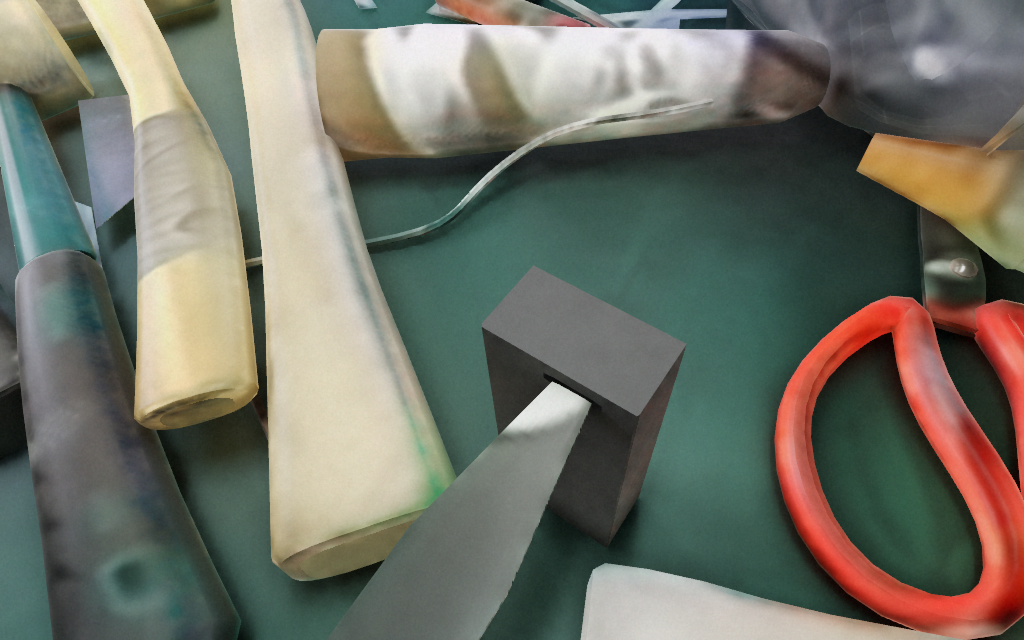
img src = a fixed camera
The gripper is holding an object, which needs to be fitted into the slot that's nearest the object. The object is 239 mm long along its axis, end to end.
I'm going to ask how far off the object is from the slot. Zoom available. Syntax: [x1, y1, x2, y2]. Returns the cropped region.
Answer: [390, 330, 660, 600]
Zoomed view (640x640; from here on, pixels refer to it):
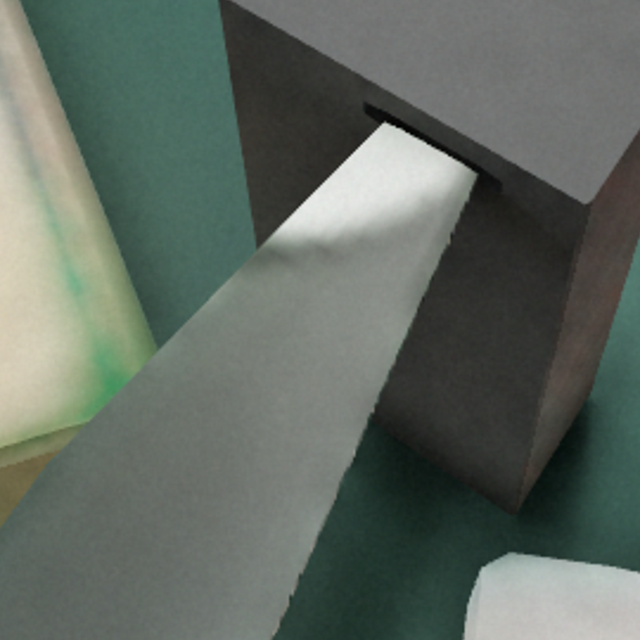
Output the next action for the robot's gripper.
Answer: Swing the object's rear end 4° left and 2° to the near side, pivoting on its leading end. Then slide it straight in.
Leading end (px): [430, 149]
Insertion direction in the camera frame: [0.58, -0.68, 0.45]
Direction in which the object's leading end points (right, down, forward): [0.53, -0.74, 0.42]
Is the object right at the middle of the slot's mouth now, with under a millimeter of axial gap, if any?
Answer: Yes
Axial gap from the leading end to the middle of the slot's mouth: 0.1 mm
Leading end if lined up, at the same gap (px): [430, 148]
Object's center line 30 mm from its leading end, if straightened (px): [183, 480]
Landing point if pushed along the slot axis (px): [431, 148]
